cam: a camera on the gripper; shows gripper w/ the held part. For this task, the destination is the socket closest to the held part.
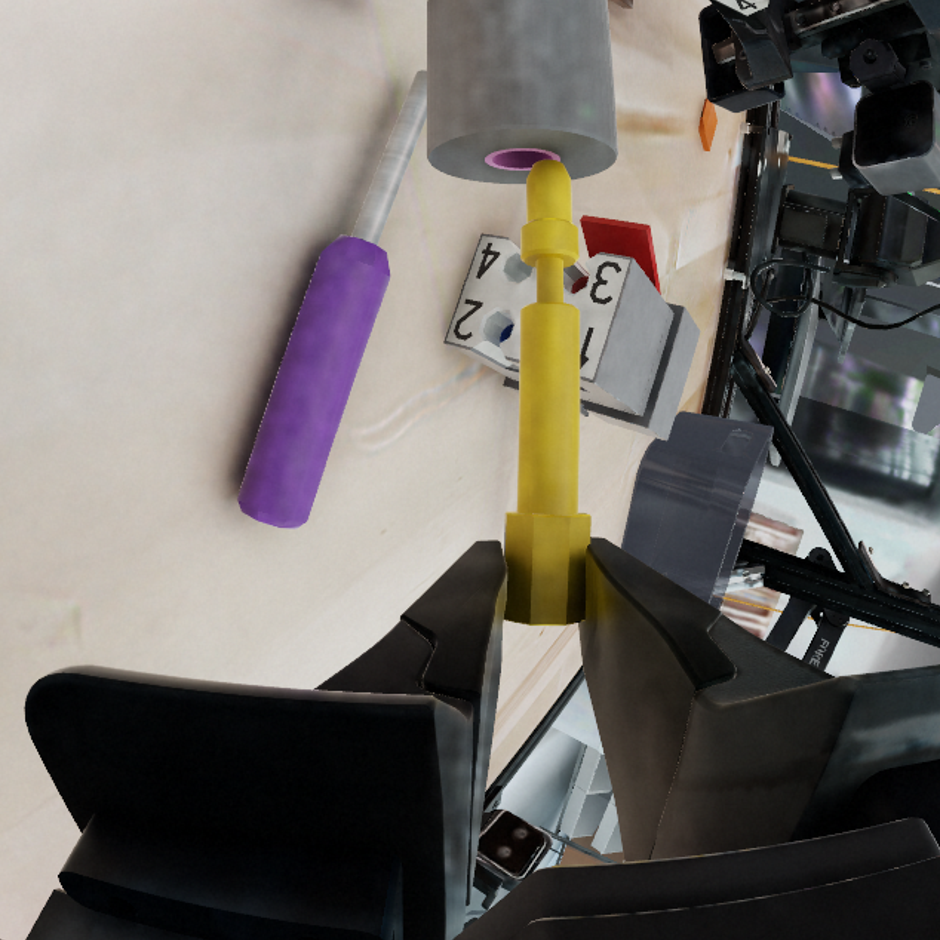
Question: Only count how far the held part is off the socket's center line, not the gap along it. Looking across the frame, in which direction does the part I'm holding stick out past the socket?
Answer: To the right.

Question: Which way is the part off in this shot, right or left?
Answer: It's off to the right.

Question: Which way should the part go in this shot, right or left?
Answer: It should go left.

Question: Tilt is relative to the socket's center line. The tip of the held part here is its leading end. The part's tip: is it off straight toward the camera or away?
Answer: Away, by 9°.

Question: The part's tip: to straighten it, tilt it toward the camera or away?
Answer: Toward, by 9°.

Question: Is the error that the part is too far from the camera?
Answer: No

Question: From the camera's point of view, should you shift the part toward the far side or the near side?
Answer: The far side

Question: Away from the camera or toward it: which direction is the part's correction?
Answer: Away from the camera.
